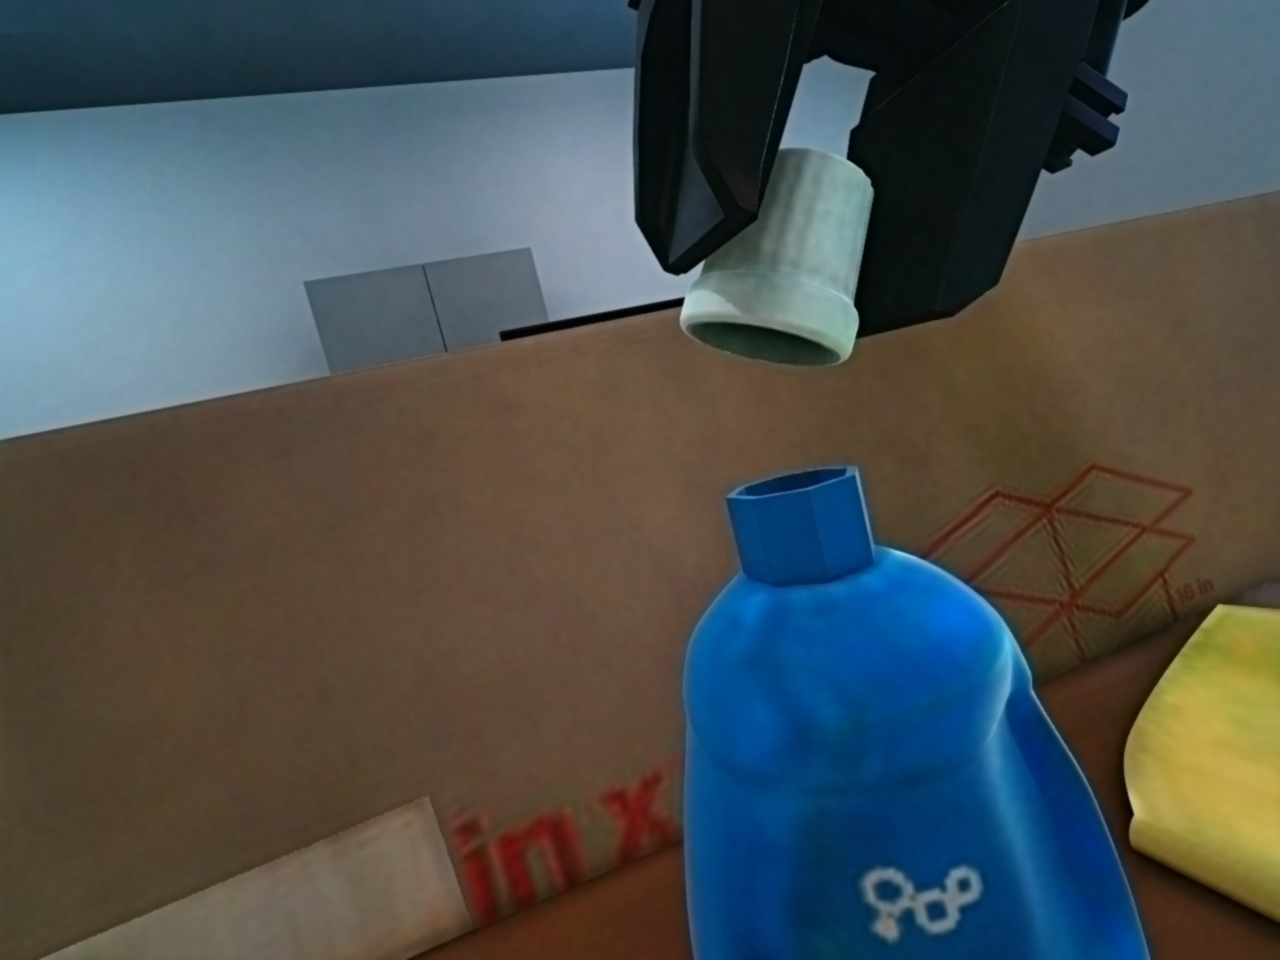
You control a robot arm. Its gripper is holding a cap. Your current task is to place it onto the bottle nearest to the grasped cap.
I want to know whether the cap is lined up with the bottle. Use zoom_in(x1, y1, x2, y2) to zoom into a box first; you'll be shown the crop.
zoom_in(540, 110, 1060, 630)
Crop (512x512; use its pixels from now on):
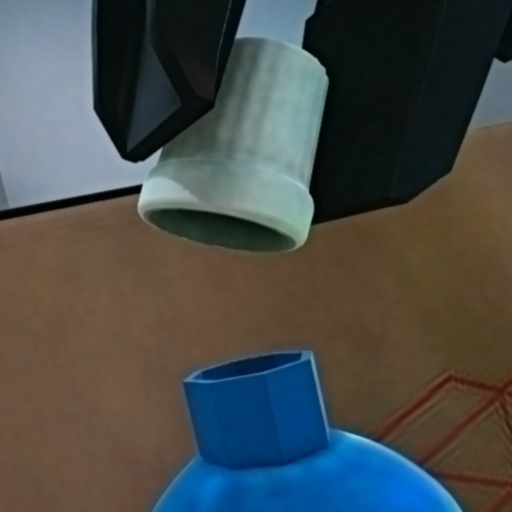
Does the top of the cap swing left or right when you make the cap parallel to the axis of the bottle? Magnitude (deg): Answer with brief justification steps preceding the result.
Bottom at (216, 232)
20 mm back along its center line: (250, 100)
If it were straight, that would be at (187, 102)
The difference has a component of 63.1 px right
At about 7.04 px/mm, that's 63.1 / 7.04 = 9.0 mm
Its top leans asin(9.0 / 20) = 27° that way, so its bottom points left
Final answer: left, 27°
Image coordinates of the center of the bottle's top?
(246, 366)
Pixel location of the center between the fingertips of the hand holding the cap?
(258, 155)
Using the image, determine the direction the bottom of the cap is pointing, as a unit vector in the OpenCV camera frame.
[-0.23, 0.97, 0.10]
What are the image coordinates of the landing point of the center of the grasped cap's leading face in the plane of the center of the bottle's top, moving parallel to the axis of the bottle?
(247, 366)
